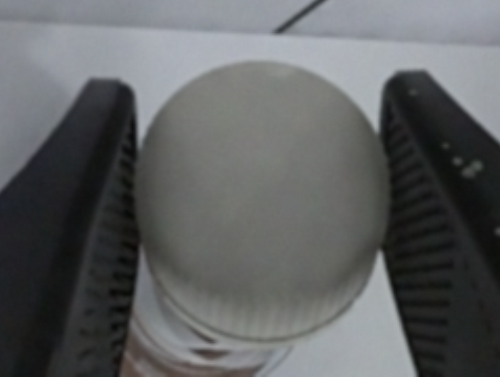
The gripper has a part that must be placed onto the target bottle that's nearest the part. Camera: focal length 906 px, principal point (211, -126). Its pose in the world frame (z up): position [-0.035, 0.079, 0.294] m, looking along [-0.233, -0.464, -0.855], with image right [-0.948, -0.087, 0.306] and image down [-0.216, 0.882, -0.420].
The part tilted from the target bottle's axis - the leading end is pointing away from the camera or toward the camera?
away
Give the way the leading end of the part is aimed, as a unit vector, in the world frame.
[-0.33, 0.25, -0.91]
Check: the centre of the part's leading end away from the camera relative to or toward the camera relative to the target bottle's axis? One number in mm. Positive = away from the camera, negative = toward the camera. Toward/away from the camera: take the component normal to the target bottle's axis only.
1
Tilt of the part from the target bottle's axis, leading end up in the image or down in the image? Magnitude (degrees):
down, 20°
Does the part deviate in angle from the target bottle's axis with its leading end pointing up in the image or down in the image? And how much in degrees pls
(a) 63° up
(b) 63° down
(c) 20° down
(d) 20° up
c
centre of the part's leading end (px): (259, 220)
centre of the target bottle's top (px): (238, 265)
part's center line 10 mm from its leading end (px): (260, 188)
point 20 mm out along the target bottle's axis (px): (293, 256)
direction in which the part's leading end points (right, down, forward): [0.02, 0.67, 0.74]
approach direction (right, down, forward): [-0.31, 0.42, 0.85]
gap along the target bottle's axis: 9 mm
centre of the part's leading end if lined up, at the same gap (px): (262, 261)
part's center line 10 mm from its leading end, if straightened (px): (287, 212)
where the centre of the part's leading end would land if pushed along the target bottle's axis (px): (235, 226)
